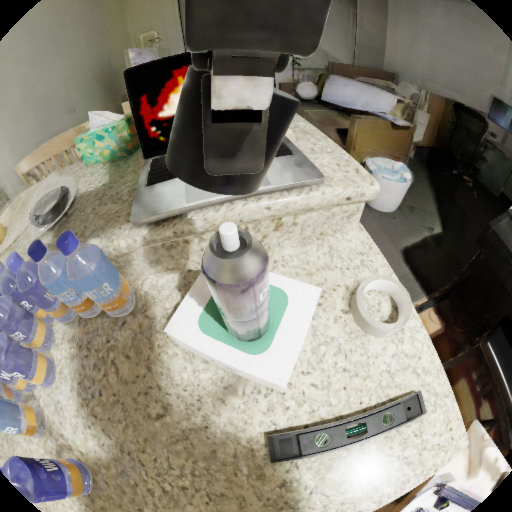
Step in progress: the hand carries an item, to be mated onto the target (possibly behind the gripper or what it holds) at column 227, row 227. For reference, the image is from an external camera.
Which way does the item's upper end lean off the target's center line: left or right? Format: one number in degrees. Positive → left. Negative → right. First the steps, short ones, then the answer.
Leading end at [215, 166]
10 mm back along its center line: [220, 149]
If it were straight, that would be at [212, 149]
The difference has a component of 8.7 px right
At about 2.05 px/mm, that's 8.7 / 2.05 = 4.2 mm
Its upper end leans asin(4.2 / 10) = 25° that way, so its leading end points left
Answer: -25
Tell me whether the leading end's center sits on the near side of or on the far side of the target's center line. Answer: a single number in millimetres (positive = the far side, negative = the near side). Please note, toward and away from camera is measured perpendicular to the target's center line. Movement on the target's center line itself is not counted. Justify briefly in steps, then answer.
Leading end at [215, 166], target at [227, 227]
Gap along the axis ≈ 44.4 mm
Pushed straight on, it lands at [227, 227]
Its miss has a component of 0.5 px to the near side
Scale that way ≈ 1.07 px/mm
Offset = 0.5 / 1.07 = 0.5 mm
Answer: -0.5
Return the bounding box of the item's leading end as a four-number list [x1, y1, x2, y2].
[165, 145, 261, 195]
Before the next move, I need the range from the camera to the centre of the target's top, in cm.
14.7 cm
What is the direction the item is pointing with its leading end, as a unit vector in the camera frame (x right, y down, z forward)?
[-0.36, 0.65, 0.67]
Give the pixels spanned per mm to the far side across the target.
1.1
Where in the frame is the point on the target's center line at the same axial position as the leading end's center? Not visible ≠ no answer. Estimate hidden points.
[215, 166]
